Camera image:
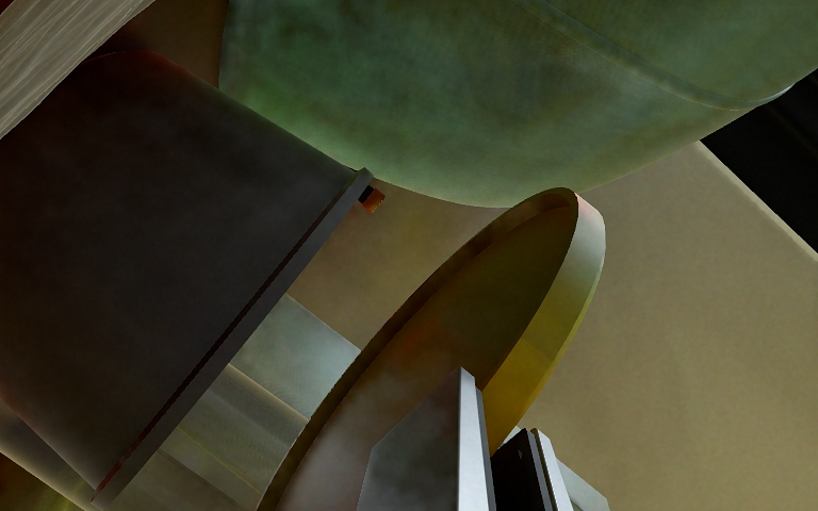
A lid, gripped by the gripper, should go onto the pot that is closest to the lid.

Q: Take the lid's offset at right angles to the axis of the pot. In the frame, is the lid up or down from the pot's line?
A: It's up from the line in the frame.
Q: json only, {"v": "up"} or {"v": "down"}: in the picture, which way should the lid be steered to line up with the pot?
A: {"v": "down"}
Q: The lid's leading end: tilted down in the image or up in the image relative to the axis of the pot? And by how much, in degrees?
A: up, 1 deg
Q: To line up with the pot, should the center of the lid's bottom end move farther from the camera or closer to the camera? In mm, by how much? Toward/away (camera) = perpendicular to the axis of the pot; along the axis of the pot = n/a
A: Hard to tell from this view: somewhere between 23 mm closer and 0 mm. I'd look again from closer, or from another side.
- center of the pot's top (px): [248, 327]
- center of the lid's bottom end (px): [393, 374]
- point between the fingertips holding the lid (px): [459, 446]
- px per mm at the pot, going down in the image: 4.0
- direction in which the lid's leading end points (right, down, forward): [-0.76, -0.64, -0.15]
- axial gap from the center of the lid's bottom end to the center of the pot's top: 40 mm
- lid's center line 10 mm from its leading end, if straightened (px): [420, 395]
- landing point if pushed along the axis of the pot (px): [280, 287]
